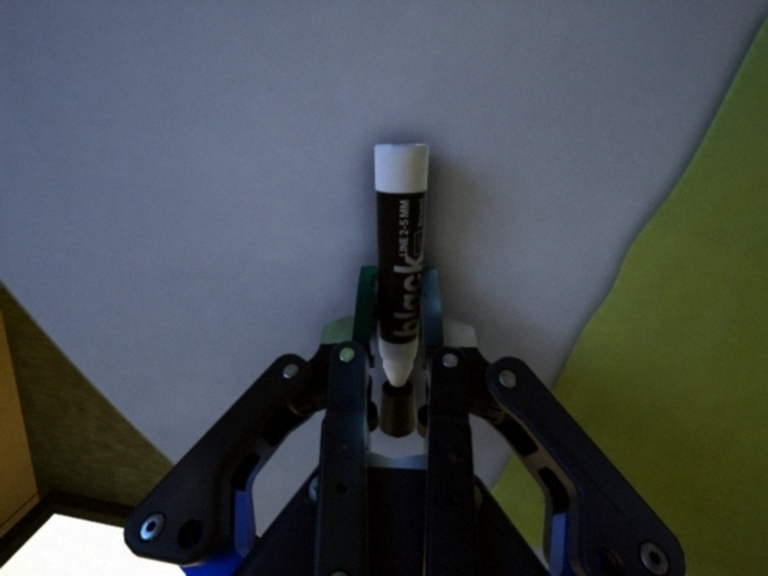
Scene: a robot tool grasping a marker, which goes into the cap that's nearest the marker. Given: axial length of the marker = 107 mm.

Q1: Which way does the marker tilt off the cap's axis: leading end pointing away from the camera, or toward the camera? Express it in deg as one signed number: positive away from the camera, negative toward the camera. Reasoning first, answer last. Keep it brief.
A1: Leading end at (397, 381)
50 mm back along its center line: (398, 290)
If it were straight, that would be at (398, 287)
The difference has a component of 3.2 px toward the camera
At about 0.82 px/mm, that's 3.2 / 0.82 = 3.9 mm
Its back end leans asin(3.9 / 50) = 4° that way, so its leading end points away from the camera
Answer: 4
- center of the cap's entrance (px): (397, 387)
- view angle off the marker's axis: 48°
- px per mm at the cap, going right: 2.0
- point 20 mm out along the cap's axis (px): (398, 352)
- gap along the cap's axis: 2.7 mm
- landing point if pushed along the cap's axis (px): (397, 385)
